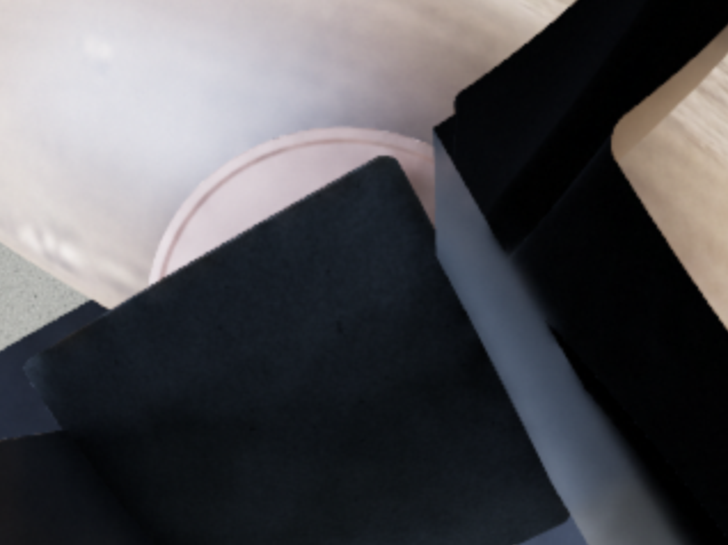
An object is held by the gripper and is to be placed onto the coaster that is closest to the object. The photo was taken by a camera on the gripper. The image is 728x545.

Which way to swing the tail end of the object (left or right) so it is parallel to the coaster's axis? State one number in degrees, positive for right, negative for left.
1

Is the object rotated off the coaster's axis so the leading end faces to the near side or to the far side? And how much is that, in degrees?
0 degrees

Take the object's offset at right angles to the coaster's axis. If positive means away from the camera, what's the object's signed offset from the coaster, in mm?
-5.6 mm

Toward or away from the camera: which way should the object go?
Away from the camera

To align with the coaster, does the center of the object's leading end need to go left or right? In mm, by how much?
3.5 mm right

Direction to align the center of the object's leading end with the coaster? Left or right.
right

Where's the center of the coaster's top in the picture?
(342, 341)

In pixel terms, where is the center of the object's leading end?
(329, 323)

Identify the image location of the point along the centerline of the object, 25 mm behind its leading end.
(315, 374)

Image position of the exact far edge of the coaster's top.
(316, 489)

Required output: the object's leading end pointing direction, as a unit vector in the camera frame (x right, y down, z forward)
[0.07, -0.12, 0.99]

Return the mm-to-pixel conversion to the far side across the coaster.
4.0

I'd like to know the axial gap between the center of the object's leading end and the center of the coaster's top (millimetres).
4.6

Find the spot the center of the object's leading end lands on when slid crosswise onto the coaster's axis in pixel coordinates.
(341, 349)

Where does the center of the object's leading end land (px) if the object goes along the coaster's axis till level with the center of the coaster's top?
(330, 316)

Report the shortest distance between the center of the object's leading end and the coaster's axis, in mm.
6.6

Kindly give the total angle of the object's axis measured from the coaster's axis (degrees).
1
